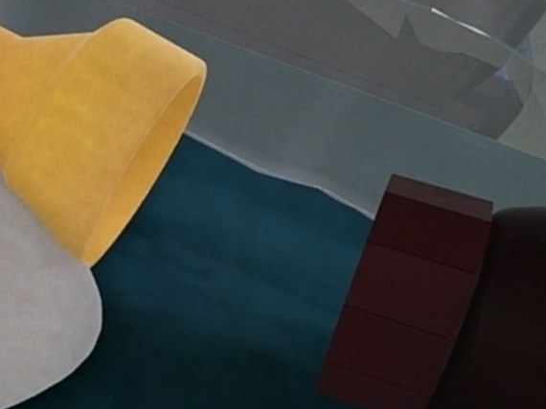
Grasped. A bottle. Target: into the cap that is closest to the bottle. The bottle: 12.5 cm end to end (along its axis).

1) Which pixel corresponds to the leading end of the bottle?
[352, 284]
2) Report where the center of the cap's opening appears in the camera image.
[143, 172]
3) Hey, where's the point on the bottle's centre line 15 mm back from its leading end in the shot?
[448, 316]
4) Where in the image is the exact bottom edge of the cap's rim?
[87, 265]
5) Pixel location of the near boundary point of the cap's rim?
[128, 163]
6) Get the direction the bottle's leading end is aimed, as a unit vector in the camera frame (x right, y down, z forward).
[-0.90, -0.32, 0.31]
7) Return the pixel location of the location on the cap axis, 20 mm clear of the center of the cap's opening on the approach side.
[241, 230]
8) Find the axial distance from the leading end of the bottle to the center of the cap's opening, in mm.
39.7
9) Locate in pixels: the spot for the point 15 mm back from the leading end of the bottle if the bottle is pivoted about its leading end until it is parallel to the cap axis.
[436, 335]
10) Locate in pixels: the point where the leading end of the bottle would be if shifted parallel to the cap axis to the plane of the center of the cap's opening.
[143, 159]
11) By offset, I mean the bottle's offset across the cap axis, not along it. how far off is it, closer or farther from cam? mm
closer, 8.3 mm
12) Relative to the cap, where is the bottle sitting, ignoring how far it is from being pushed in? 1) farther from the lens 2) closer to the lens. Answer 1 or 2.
2
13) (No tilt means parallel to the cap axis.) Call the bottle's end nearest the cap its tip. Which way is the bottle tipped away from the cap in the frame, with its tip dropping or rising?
dropping
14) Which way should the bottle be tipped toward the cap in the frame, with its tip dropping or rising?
rising
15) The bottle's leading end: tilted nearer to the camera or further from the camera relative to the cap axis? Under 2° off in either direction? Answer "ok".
further
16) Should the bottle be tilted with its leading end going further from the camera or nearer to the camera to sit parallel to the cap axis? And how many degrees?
7° nearer
